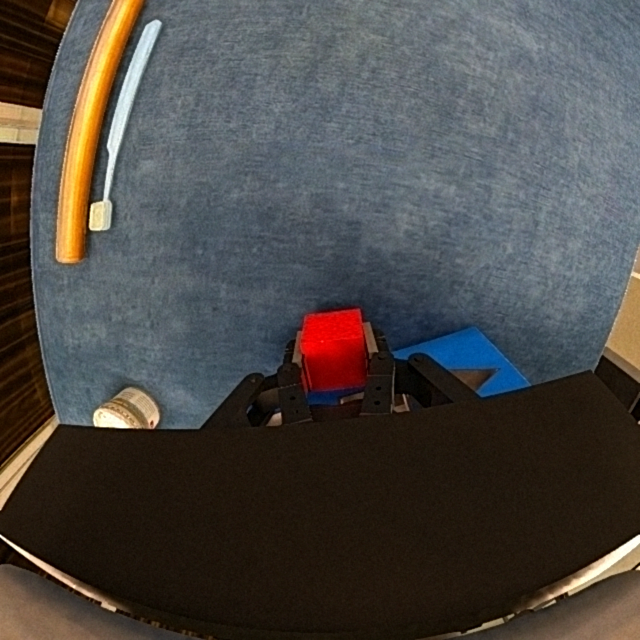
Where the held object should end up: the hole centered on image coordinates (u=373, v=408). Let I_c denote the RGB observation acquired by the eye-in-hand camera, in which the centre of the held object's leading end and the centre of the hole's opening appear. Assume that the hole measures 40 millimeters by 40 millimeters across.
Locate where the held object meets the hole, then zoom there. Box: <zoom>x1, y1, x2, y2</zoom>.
<zoom>230, 280, 460, 510</zoom>
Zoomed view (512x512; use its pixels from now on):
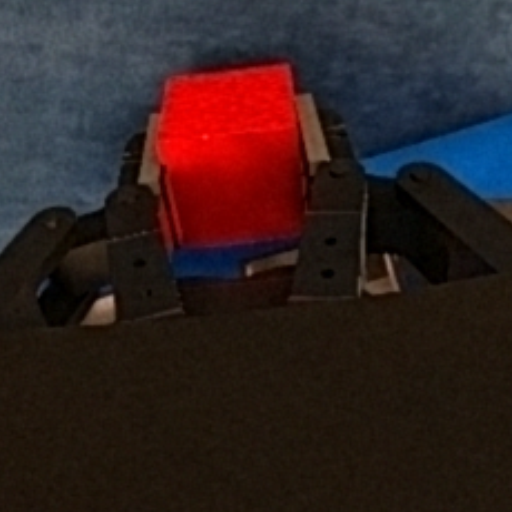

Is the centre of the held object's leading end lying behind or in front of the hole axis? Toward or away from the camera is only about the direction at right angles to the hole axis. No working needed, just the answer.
behind

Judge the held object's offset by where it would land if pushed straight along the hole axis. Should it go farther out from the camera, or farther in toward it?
Farther in toward the camera, 27 mm.

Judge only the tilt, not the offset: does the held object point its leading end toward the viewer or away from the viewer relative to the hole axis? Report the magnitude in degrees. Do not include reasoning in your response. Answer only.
away, 8°

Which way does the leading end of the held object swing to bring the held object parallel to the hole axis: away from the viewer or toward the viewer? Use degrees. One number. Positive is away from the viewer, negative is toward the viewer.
-8

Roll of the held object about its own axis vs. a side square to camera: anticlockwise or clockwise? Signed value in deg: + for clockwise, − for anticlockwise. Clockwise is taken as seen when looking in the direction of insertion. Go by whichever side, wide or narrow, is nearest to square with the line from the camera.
5
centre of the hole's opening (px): [319, 286]
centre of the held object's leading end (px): [243, 204]
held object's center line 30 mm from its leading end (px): [229, 115]
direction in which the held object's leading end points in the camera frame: [0.16, 0.88, 0.45]
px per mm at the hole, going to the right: 3.7
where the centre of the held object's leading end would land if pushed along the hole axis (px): [260, 250]
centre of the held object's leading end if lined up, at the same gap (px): [303, 236]
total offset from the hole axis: 29 mm
